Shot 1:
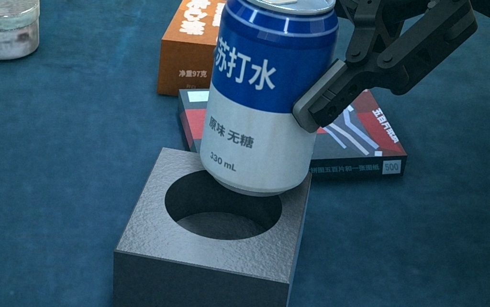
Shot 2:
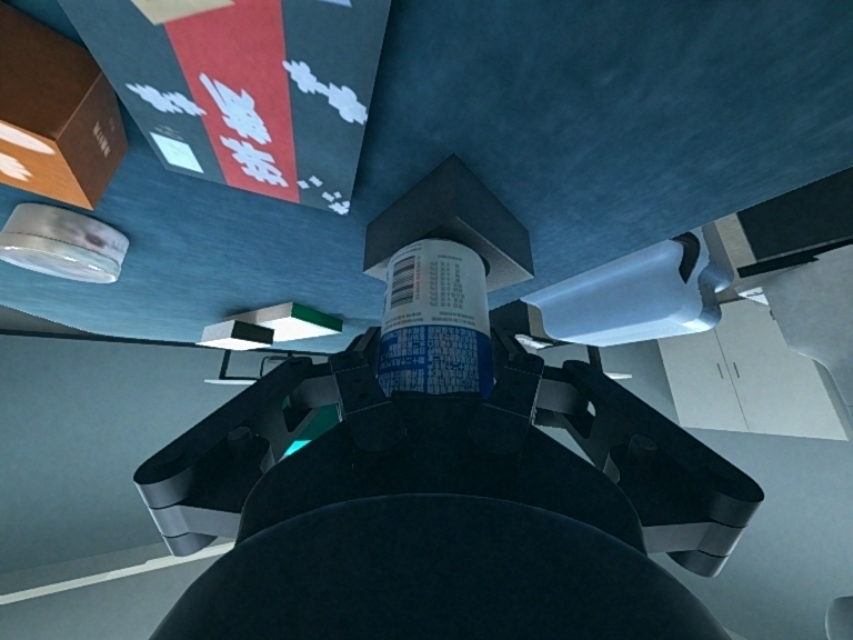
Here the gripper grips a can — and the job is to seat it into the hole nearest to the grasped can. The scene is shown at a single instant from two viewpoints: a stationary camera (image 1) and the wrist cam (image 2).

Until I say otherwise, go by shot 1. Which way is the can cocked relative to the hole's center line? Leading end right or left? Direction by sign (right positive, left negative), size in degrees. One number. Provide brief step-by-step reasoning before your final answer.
Leading end at (251, 174)
50 mm back along its center line: (265, 98)
If it were straight, that would be at (259, 100)
The difference has a component of 5.9 px right
At about 1.79 px/mm, that's 5.9 / 1.79 = 3.3 mm
Its back end leans asin(3.3 / 50) = 4° that way, so its leading end points left
Answer: -4
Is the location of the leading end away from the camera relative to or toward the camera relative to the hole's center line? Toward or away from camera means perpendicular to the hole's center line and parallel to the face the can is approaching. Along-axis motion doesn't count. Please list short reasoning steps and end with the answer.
Shot 1: leading end at (251, 174), hole at (223, 202)
Shot 2: leading end at (435, 262), hole at (446, 273)
Let g be the gap along the axis, d the offset away from shot 1's camera, and s the offset to the right in shot 1
s ≈ 14.2 mm
In shot 1 it looks 18.0 mm out along the axis: 0.8 g + 0.59 d - 0.01 s = 18.0
In shot 2 it looks -7.6 mm out along the axis: 0.89 g - 0.32 d - 0.33 s = -7.6
Solving: g = 5.2 mm, d = 23.7 mm
Answer: away
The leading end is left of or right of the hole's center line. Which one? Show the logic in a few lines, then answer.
Leading end at (251, 174), hole at (223, 202)
Gap along the axis ≈ 5.1 mm
Pushed straight in, it lands at (250, 181)
Its miss has a component of 24.6 px right
Scale that way ≈ 1.73 px/mm
Offset = 24.6 / 1.73 = 14.2 mm
Answer: right
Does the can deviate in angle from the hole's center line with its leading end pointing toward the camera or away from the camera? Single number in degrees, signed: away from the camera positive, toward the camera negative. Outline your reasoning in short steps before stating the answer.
Leading end at (251, 174)
50 mm back along its center line: (265, 98)
If it were straight, that would be at (259, 100)
The difference has a component of 3.3 px away from the camera
At about 0.9 px/mm, that's 3.3 / 0.9 = 3.7 mm
Its back end leans asin(3.7 / 50) = 4° that way, so its leading end points toward the camera
Answer: -4
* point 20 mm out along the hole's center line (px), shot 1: (226, 173)
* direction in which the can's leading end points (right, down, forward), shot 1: [-0.16, 0.86, 0.49]
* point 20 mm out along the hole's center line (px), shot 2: (447, 296)
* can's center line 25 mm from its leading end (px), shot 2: (435, 294)
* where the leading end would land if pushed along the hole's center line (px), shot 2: (435, 255)
